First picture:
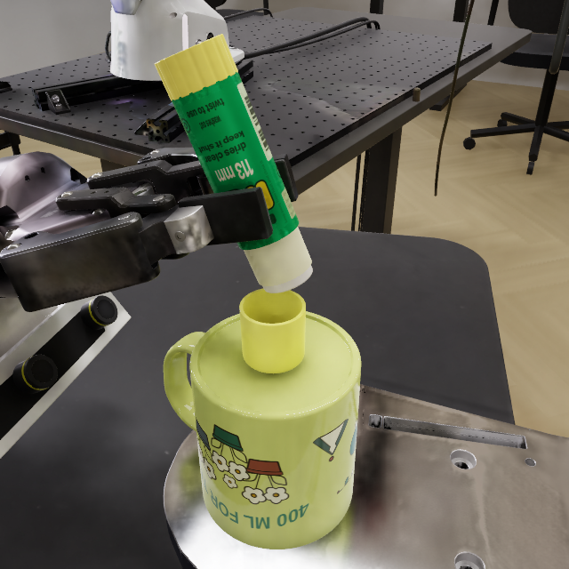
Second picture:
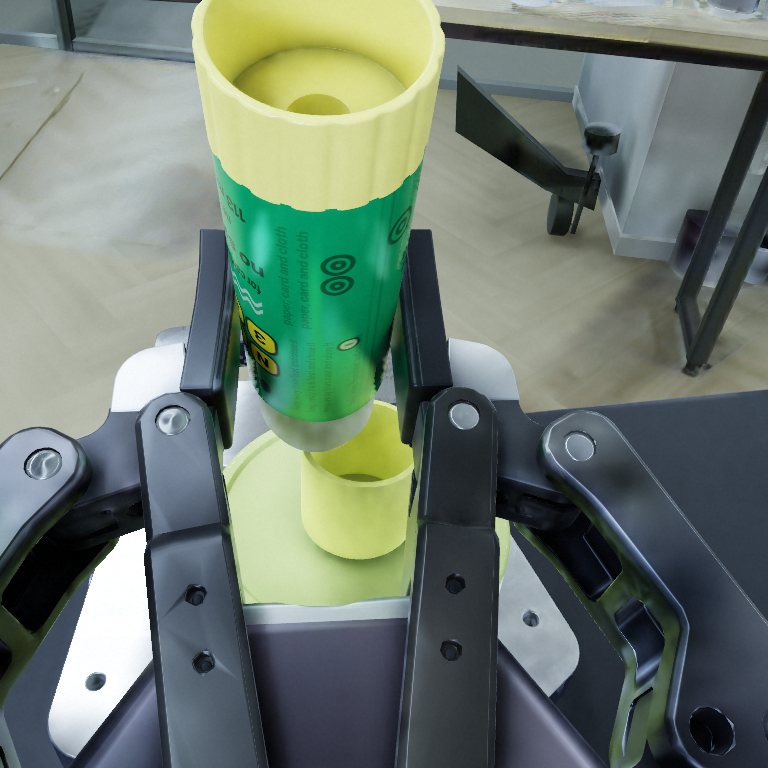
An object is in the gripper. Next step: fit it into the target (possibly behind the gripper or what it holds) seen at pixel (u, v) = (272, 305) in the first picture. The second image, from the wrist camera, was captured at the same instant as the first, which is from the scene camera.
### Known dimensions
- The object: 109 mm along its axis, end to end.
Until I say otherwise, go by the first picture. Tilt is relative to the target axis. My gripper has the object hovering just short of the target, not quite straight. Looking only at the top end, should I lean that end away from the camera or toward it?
Toward the camera.
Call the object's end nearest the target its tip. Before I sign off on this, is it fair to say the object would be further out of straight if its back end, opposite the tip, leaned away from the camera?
Yes
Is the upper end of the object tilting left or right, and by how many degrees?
Left, 21 degrees
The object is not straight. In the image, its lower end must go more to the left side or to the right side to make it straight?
left
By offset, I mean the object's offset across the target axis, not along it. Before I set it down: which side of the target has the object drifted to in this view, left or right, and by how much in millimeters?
Right, 7.7 millimeters
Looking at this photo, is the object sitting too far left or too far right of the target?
It's sitting too far right.
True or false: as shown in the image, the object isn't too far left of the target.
True
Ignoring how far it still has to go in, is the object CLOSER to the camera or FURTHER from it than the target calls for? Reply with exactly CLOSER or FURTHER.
FURTHER
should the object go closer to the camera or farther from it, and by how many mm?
closer to the camera, 9.6 mm
